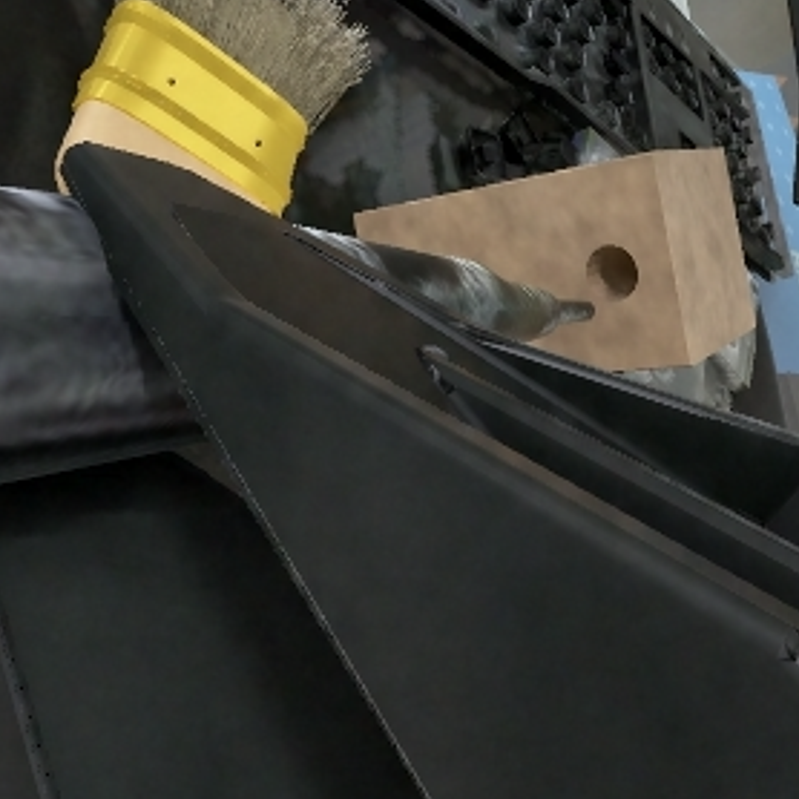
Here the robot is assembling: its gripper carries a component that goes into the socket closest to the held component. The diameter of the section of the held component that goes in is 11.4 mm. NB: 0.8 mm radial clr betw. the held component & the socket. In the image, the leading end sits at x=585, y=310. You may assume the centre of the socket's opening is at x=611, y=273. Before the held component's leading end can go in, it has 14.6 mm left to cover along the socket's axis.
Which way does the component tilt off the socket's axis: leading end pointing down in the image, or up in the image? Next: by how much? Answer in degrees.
down, 7°
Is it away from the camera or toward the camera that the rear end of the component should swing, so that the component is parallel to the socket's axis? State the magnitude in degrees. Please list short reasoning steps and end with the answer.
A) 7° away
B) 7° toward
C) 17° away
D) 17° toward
If it were straight, the component would be seen about 29° from end-on
It's seen about 22° from end-on
Its rear end leans 29 - 22 = 7° toward the camera, so its leading end points away from the camera
Final answer: A
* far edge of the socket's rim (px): x=587, y=282
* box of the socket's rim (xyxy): [585, 245, 637, 301]
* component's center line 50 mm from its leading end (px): x=467, y=315
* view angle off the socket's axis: 27°
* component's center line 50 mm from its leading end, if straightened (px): x=446, y=362
